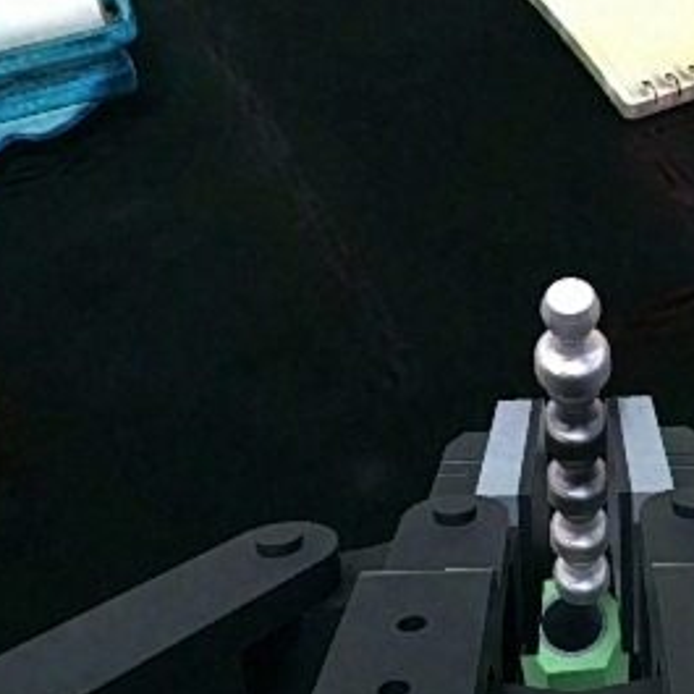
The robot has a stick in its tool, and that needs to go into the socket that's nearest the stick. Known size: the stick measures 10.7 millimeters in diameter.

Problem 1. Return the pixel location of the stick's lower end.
(582, 580)
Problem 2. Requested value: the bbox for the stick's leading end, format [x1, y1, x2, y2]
[554, 555, 610, 606]
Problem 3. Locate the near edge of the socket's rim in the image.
(574, 652)
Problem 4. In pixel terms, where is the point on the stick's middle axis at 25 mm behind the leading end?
(579, 510)
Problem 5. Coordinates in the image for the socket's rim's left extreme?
(541, 625)
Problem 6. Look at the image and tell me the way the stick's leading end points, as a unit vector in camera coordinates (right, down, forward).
[0.01, 0.63, 0.78]
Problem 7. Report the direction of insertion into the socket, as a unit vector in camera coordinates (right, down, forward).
[0.02, 0.62, 0.79]
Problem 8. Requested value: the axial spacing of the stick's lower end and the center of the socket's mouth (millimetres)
6.8 mm
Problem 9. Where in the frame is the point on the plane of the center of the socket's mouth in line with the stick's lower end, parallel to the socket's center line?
(583, 596)
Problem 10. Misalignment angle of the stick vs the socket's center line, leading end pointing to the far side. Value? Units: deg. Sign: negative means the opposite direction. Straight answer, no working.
-1
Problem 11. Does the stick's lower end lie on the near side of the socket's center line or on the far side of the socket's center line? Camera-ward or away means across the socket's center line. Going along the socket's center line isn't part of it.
Far side
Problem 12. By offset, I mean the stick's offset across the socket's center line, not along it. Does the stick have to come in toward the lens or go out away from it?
in
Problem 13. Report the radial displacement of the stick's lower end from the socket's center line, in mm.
5.9 mm
